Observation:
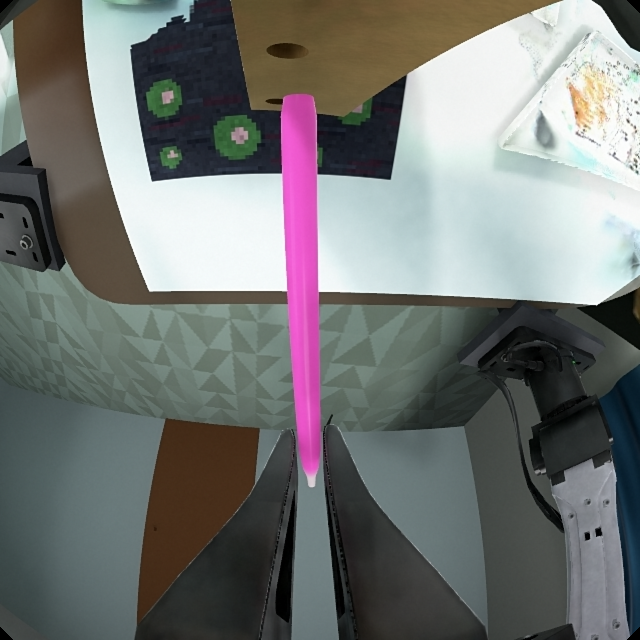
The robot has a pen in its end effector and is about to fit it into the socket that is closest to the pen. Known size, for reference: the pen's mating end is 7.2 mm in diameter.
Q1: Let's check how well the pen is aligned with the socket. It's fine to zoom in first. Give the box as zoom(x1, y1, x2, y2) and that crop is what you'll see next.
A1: zoom(170, 30, 380, 240)
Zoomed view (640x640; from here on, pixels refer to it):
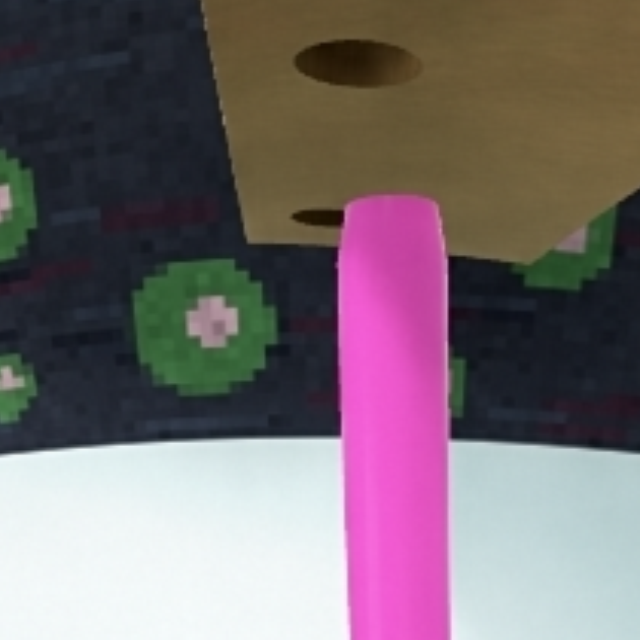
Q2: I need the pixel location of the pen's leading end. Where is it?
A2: [391, 205]
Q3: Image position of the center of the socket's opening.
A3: [358, 64]
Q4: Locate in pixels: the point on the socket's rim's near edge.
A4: [359, 39]
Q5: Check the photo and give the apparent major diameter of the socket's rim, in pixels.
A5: 130 px
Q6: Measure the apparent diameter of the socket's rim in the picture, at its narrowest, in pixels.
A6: 47 px
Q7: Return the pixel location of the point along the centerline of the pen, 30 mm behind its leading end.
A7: [399, 627]
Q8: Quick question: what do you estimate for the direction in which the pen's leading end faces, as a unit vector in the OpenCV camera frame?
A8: [-0.01, -0.89, -0.46]
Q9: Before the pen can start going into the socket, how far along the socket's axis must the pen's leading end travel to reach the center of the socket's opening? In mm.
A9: 11.1 mm
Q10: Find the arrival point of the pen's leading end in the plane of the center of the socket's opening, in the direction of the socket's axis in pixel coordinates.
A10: [405, 66]
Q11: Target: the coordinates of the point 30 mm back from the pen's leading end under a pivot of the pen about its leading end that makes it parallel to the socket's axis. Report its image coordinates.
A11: [361, 629]
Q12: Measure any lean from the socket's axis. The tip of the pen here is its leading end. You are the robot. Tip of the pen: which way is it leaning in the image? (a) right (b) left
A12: b
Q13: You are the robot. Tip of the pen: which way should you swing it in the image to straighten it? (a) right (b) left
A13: a
